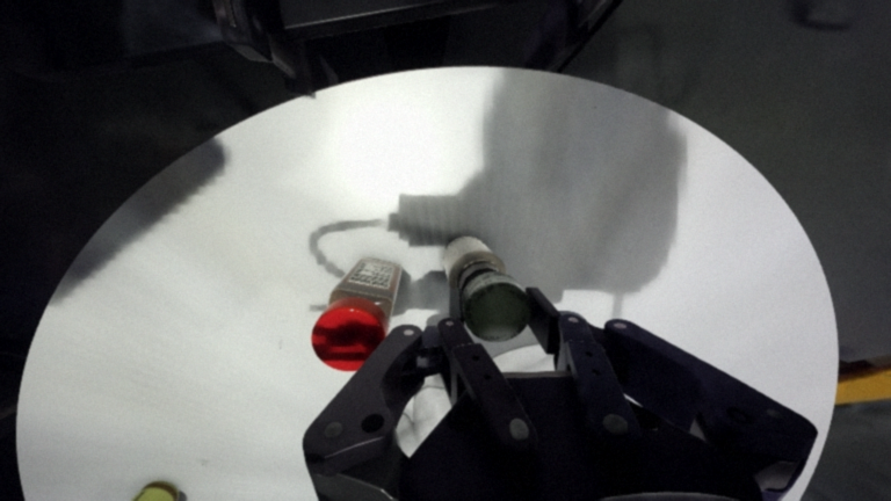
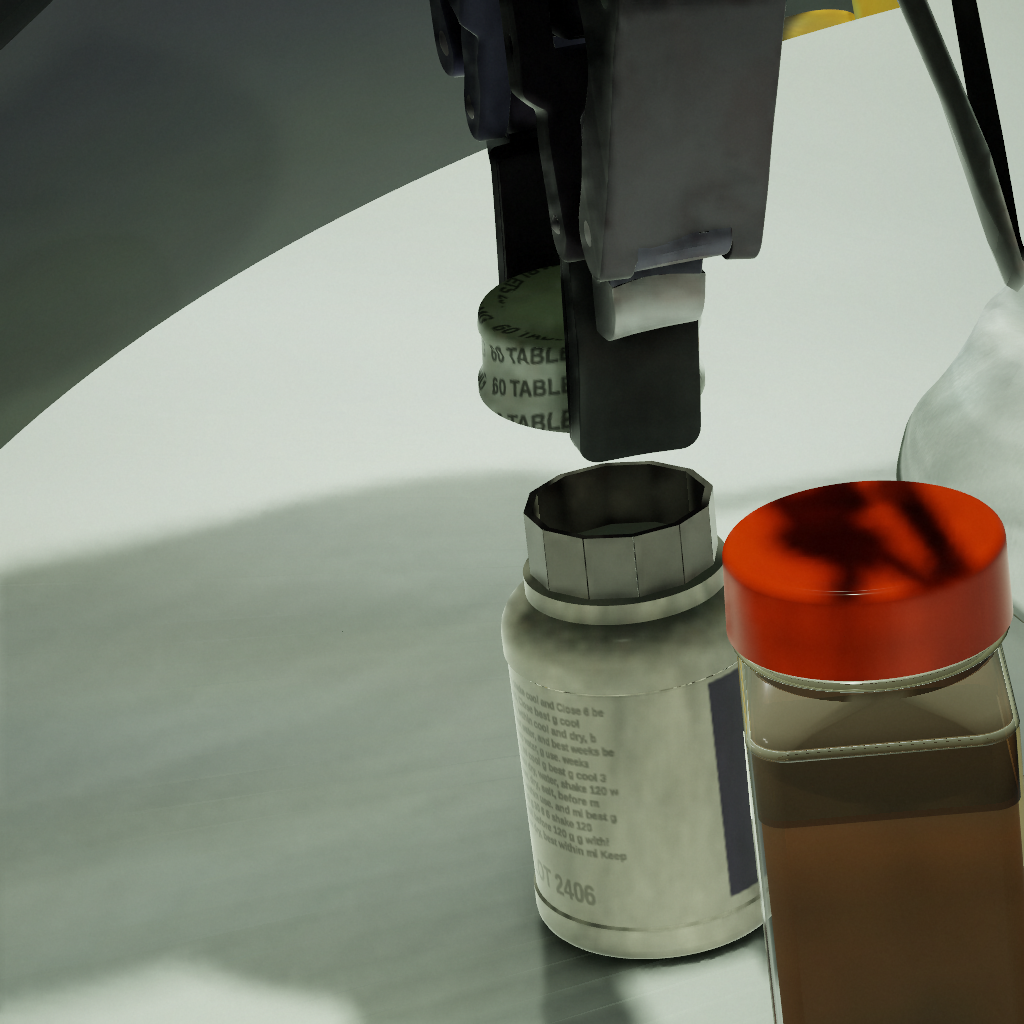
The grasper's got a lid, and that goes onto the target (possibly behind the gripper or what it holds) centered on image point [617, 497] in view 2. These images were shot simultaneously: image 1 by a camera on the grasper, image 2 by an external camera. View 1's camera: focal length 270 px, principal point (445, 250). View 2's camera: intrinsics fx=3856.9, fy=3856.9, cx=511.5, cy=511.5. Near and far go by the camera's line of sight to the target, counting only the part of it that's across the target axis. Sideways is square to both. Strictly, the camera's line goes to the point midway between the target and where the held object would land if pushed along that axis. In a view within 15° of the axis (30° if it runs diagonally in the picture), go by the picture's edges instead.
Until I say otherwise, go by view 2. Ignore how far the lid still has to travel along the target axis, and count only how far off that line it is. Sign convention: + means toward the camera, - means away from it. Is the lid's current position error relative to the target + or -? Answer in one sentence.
The error is +.

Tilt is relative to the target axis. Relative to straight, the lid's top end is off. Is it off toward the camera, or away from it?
toward

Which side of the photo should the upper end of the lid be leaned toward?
The left.

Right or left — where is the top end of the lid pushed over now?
It is pushed over to the right.

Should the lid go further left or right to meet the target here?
right
